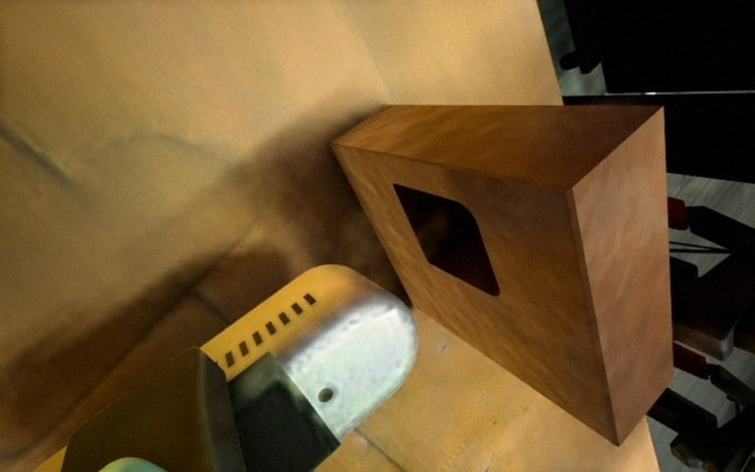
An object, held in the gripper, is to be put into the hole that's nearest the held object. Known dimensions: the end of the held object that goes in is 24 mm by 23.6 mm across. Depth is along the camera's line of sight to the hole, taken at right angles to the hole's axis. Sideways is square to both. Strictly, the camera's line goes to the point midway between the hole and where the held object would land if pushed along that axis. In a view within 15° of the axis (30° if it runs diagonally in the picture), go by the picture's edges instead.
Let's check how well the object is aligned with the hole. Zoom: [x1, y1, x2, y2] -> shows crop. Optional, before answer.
[200, 102, 570, 472]
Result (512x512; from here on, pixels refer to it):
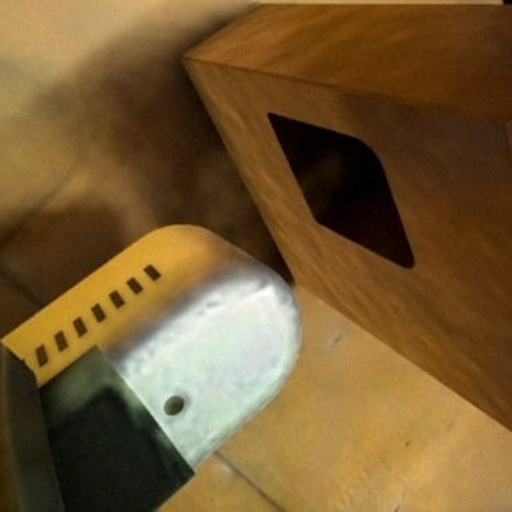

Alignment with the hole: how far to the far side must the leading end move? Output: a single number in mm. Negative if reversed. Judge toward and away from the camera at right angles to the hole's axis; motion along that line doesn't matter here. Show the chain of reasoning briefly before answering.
Leading end at (260, 269), hole at (339, 189)
Gap along the axis ≈ 17.9 mm
Pushed straight in, it lands at (341, 200)
Its miss has a component of 4.6 px to the far side
Scale that way ≈ 2.5 px/mm
Offset = 4.6 / 2.5 = 1.8 mm
Final answer: -1.8

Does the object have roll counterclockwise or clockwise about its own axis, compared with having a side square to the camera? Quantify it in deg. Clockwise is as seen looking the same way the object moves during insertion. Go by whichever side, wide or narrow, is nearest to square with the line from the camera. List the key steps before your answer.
Across its leading end, its midline runs from (243, 240) to (276, 296)
Square to the camera, that would run from (237, 239) to (283, 298)
So it's rolled about 31° clockwise
Final answer: 31° clockwise

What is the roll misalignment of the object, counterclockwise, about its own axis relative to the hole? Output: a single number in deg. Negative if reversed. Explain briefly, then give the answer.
Across its leading end, its midline runs from (243, 240) to (276, 296)
Matched to the hole, that would run from (245, 242) to (273, 294)
So it's rolled about 8° counterclockwise
Final answer: 8

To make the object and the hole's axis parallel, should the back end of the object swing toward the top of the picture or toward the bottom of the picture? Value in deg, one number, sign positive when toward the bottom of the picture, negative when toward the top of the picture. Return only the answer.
1

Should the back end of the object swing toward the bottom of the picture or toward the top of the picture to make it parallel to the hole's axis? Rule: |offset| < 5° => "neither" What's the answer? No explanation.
neither

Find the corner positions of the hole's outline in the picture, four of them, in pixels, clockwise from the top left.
(264, 110), (374, 142), (420, 277), (315, 222)

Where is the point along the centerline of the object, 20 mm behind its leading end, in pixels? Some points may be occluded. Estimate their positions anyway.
(155, 354)

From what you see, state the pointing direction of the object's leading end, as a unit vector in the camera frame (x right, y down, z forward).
[0.77, -0.57, 0.28]

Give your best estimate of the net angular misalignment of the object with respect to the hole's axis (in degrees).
1
